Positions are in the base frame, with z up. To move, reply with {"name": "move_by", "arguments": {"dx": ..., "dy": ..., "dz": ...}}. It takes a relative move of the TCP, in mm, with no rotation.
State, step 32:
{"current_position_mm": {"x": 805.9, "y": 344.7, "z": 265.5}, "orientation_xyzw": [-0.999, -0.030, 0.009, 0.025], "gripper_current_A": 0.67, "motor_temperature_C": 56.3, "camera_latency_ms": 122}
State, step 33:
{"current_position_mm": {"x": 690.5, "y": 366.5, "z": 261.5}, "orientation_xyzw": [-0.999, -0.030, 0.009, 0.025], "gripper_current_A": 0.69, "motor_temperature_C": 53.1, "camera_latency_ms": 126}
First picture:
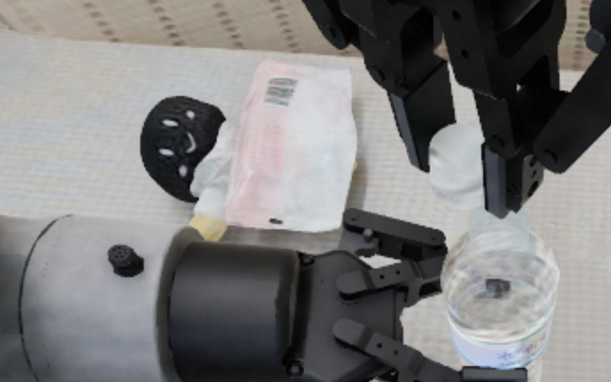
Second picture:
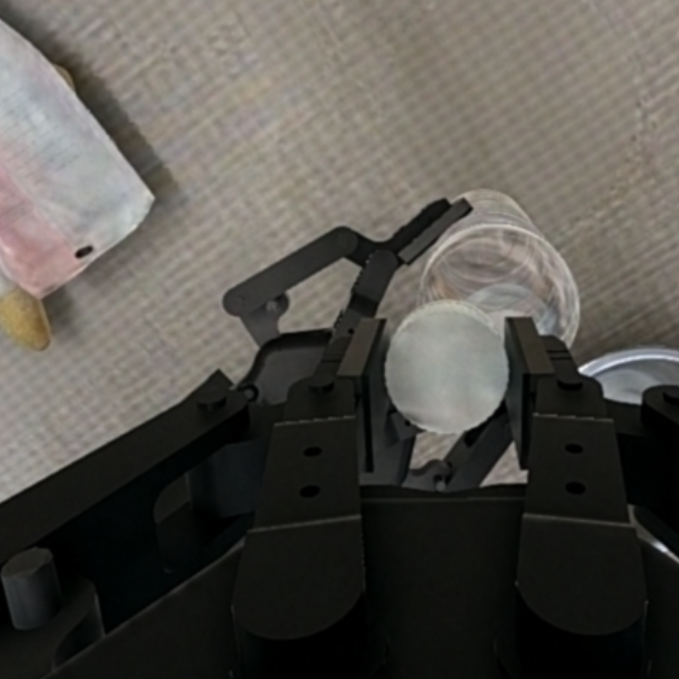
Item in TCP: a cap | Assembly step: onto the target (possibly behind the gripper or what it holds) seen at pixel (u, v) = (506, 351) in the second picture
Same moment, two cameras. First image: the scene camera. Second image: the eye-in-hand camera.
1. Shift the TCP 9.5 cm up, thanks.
{"name": "move_by", "arguments": {"dx": 0.0, "dy": 0.0, "dz": 95.0}}
